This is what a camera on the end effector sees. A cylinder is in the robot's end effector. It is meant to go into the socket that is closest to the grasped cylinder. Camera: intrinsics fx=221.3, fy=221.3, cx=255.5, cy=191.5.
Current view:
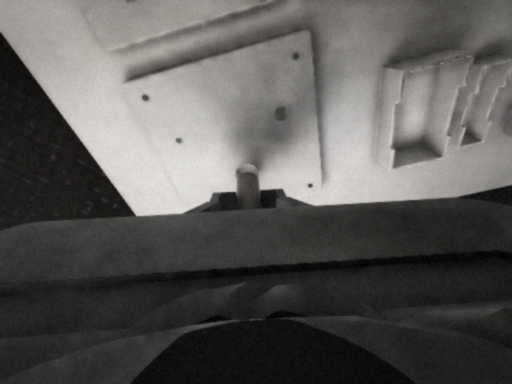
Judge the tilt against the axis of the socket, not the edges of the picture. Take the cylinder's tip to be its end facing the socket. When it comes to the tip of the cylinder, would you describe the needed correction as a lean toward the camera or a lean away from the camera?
Away
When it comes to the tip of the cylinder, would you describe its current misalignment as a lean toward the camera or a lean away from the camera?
Toward
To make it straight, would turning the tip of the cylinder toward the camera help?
No
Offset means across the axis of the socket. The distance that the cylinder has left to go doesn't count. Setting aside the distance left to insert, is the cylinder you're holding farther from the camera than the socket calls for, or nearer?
Farther
